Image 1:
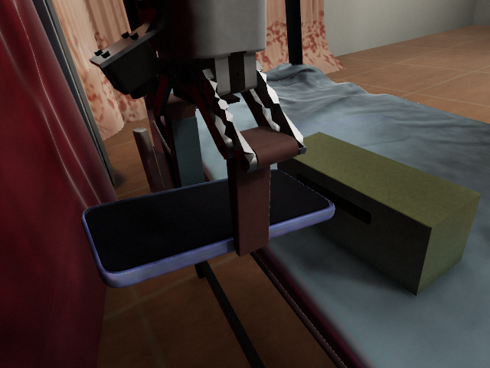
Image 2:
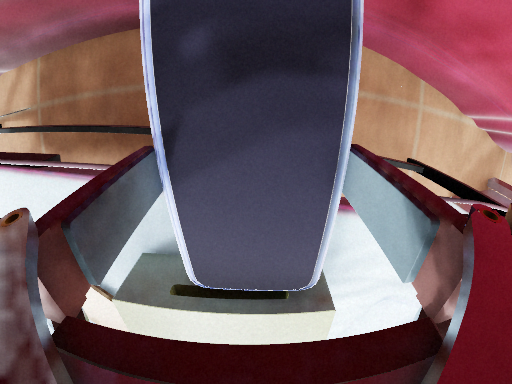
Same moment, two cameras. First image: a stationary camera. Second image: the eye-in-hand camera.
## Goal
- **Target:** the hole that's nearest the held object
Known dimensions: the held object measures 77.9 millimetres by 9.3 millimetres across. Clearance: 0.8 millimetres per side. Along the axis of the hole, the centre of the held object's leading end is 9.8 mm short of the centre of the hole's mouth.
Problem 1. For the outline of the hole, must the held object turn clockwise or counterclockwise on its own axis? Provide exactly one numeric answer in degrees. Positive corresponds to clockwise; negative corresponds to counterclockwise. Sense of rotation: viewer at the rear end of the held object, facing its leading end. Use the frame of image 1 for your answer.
-1

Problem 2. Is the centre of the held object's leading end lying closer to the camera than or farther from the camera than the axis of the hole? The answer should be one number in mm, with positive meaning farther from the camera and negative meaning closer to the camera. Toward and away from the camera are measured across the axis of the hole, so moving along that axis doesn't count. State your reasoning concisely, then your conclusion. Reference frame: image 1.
Image 1: leading end at [305, 189], hole at [329, 196]
Image 2: leading end at [253, 286], hole at [227, 292]
Let g be the gap along the axis, d the offset away from image 1's camera, and s the offset downward in image 1
s ≈ -13.7 mm
In image 1 it looks 14.0 mm out along the axis: 0.8 g + 0.6 d + 0.02 s = 14.0
In image 2 it looks 16.2 mm across the axis (right is positive): 0.86 d - 0.51 s = 16.2
Solving: g = 9.8 mm, d = 10.7 mm
Final answer: 10.7

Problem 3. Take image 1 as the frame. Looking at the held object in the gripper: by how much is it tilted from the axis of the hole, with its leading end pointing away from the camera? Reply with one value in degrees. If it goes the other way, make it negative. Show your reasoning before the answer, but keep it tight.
Leading end at [305, 189]
50 mm back along its center line: [253, 202]
If it were straight, that would be at [254, 213]
The difference has a component of 3.2 px closer to the camera
At about 0.57 px/mm, that's 3.2 / 0.57 = 5.6 mm
Its rear end leans asin(5.6 / 50) = 6° that way, so its leading end points farther from the camera
Final answer: 6
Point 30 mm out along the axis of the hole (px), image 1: [300, 211]
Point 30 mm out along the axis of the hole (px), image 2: [223, 257]
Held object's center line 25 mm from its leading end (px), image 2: [252, 260]
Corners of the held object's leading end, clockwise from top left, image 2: [202, 278], [305, 280], [306, 291], [200, 288]
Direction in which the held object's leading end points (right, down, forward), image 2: [0.00, 0.85, 0.53]
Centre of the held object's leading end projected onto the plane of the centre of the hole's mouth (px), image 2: [253, 296]
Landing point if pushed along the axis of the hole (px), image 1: [314, 184]

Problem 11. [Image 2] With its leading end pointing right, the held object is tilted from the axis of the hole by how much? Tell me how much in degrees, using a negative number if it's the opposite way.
0

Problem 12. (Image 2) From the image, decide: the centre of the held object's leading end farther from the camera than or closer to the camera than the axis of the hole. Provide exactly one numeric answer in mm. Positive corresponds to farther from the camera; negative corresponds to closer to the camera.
-5.1

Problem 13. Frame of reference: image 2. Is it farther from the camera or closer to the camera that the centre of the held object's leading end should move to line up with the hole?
Farther

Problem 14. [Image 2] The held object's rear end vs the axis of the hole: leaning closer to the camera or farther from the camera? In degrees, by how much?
11 deg closer

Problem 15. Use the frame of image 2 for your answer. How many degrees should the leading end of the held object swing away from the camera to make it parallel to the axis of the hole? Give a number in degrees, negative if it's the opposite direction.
-11
